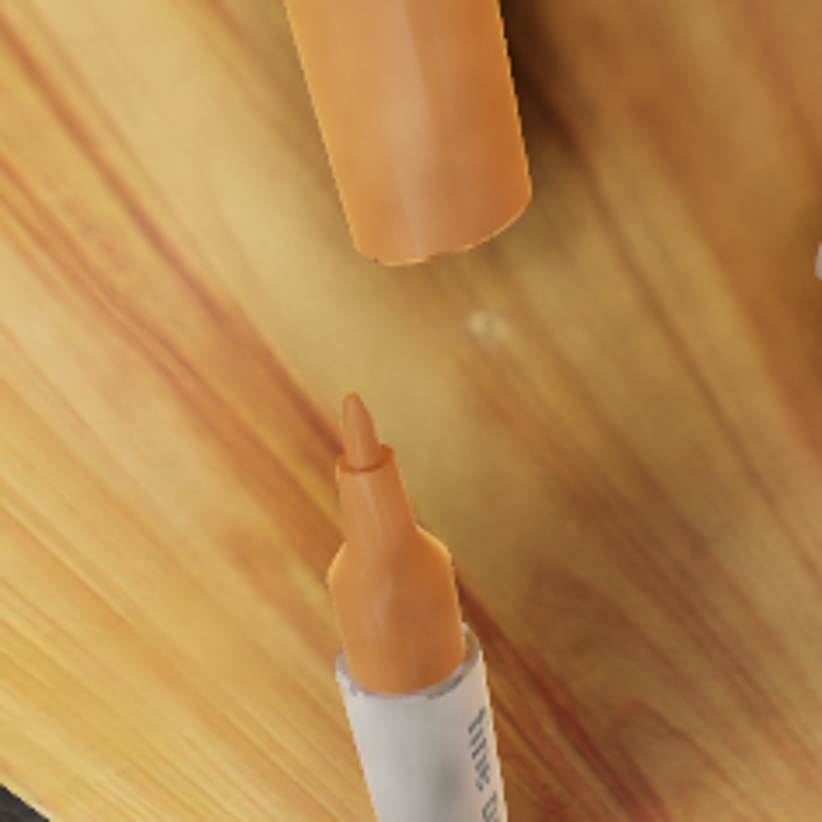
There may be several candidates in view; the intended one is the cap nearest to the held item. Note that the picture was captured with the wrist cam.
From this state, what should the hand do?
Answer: Swing the held item's tail end 6° to the right, pivoting on its leading end. Shift the held item 9 mm to the right and 7 mm away from the viewer. Then push it straight in.
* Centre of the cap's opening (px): [443, 225]
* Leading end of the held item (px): [351, 396]
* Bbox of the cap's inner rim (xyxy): [370, 191, 519, 261]
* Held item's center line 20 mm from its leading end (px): [398, 616]
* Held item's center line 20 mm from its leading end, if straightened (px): [421, 608]
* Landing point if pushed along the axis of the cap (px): [322, 307]
